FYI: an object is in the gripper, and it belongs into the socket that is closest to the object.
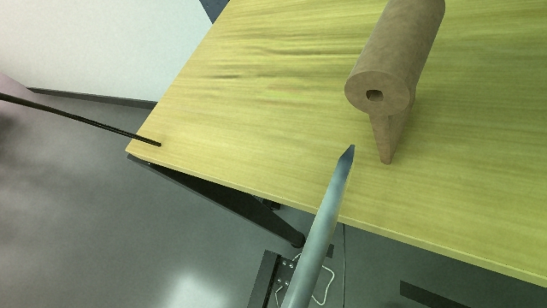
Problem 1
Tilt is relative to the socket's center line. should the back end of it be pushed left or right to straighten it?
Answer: left
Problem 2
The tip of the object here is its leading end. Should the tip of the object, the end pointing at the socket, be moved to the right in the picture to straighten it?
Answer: Yes
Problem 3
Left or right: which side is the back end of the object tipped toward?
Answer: Right
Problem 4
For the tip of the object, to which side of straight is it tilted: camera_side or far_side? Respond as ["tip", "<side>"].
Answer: ["tip", "far_side"]
